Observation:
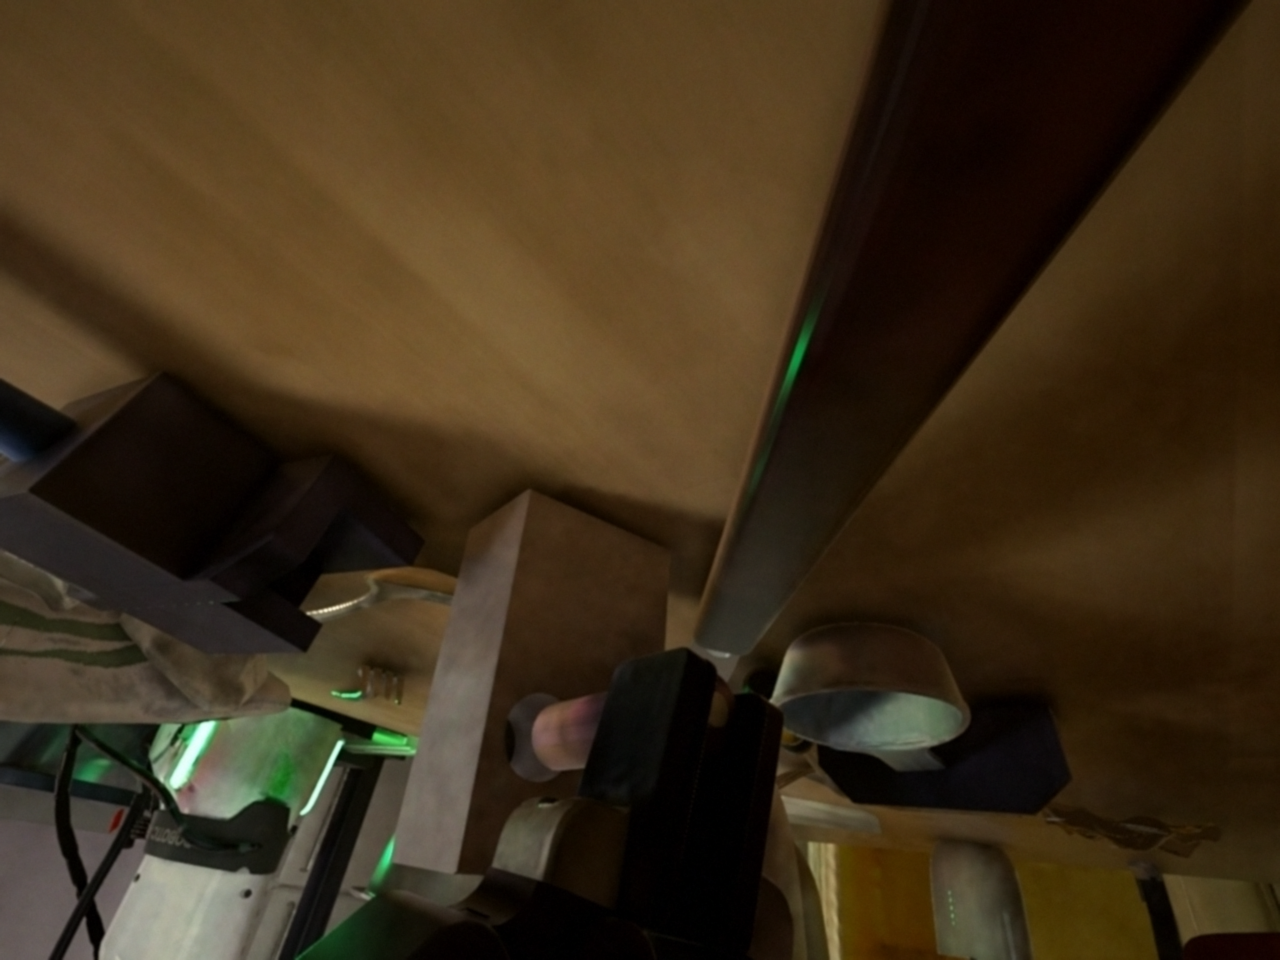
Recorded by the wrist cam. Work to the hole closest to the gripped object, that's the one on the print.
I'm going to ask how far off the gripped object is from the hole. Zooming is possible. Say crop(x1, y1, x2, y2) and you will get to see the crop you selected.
crop(450, 660, 610, 820)
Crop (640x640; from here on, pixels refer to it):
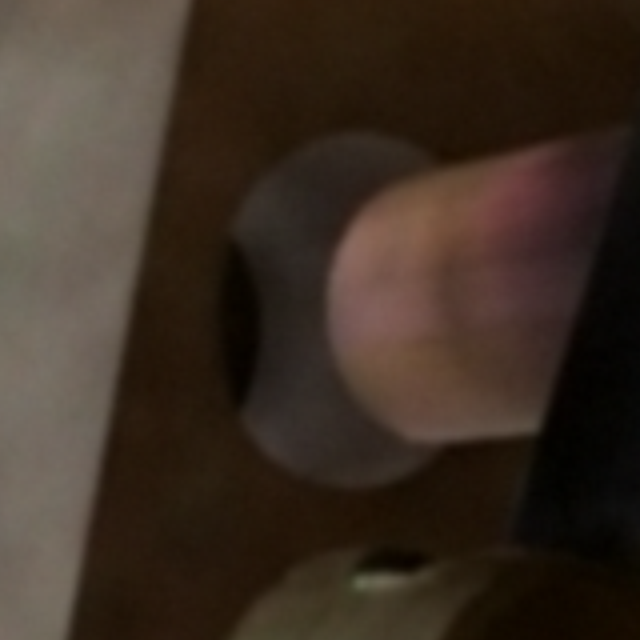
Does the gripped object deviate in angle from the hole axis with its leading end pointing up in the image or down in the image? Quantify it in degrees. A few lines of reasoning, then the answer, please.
Leading end at [429, 305]
10 mm back along its center line: [529, 288]
If it were straight, that would be at [529, 292]
The difference has a component of 4.1 px up in the image
At about 19.77 px/mm, that's 4.1 / 19.77 = 0.2 mm
Its tail end leans asin(0.2 / 10) = 1° that way, so its leading end points down in the image
Answer: 1° down
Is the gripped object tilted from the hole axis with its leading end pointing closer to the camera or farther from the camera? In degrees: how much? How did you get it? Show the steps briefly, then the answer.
If it were straight, the gripped object would be seen about 33° from end-on
It's seen about 33° from end-on
Its tail end leans 33 - 33 = 0°
Answer: 0°
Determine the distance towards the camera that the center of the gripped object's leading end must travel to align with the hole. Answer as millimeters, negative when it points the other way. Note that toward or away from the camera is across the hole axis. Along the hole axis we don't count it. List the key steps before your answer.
Leading end at [429, 305], hole at [361, 305]
Gap along the axis ≈ 11.1 mm
Pushed straight in, it lands at [330, 318]
Its miss has a component of 31.9 px closer to the camera
Scale that way ≈ 14.41 px/mm
Offset = 31.9 / 14.41 = 2.2 mm
Answer: -2.2
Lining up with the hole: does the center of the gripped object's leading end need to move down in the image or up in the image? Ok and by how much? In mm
0.5 mm up
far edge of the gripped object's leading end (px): [531, 291]
